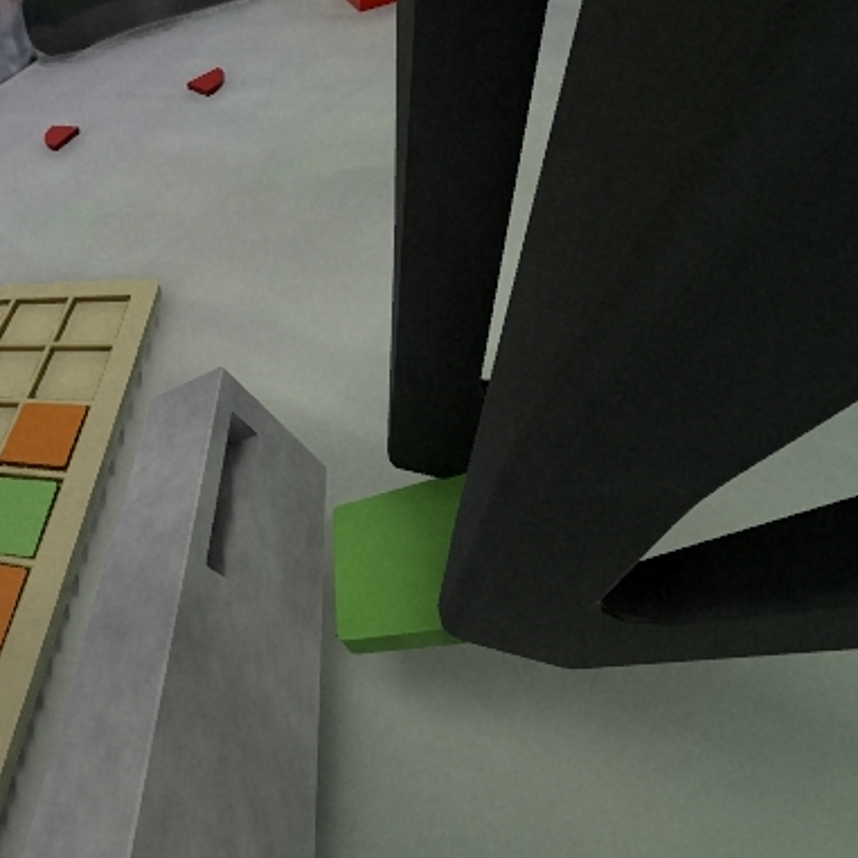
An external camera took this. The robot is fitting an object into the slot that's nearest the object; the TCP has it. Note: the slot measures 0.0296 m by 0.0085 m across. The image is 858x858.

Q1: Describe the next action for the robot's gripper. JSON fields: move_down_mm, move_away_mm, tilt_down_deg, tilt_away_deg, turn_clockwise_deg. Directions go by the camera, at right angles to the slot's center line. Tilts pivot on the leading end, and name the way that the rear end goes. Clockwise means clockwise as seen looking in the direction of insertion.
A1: {"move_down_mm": -15.1, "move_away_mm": -7.4, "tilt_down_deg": 7, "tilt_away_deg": -6, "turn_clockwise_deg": -12}
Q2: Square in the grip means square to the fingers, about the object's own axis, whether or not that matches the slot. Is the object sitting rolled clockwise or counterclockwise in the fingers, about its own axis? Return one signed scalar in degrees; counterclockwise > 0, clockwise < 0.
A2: -2
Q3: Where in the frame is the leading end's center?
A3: [339, 573]
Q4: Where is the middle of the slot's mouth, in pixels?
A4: [235, 492]
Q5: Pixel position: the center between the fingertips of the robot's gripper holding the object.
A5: [463, 543]
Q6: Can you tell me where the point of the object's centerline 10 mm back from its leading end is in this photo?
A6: [406, 559]
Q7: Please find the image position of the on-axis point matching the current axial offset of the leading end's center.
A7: [295, 478]
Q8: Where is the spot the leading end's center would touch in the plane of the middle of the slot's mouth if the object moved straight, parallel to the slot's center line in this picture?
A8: [276, 577]
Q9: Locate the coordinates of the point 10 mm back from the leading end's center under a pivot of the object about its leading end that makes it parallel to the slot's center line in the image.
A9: [407, 568]
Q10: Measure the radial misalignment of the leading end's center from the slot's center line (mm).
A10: 16.8 mm
